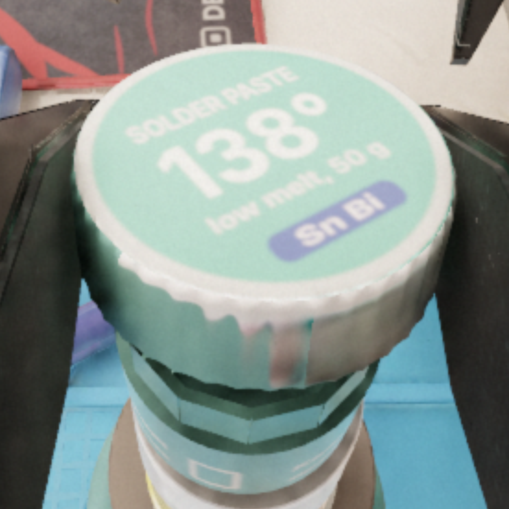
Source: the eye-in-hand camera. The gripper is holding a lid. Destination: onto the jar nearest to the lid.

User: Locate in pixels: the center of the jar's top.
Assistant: (252, 282)

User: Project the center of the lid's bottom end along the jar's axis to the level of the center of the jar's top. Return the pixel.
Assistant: (251, 295)

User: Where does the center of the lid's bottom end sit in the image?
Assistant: (257, 234)

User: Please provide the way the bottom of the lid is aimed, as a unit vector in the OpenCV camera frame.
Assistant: [-0.03, 0.81, 0.58]

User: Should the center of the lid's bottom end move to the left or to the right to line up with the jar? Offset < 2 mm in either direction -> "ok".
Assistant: ok

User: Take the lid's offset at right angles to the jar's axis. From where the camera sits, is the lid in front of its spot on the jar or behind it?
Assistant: in front

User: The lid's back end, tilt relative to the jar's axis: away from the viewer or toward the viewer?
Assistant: Away

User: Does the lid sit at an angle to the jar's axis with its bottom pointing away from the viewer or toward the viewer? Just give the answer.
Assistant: Toward

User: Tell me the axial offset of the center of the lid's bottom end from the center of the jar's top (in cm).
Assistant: 1.53

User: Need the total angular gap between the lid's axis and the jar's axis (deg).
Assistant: 15

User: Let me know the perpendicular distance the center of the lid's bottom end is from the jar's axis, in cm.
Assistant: 0.17
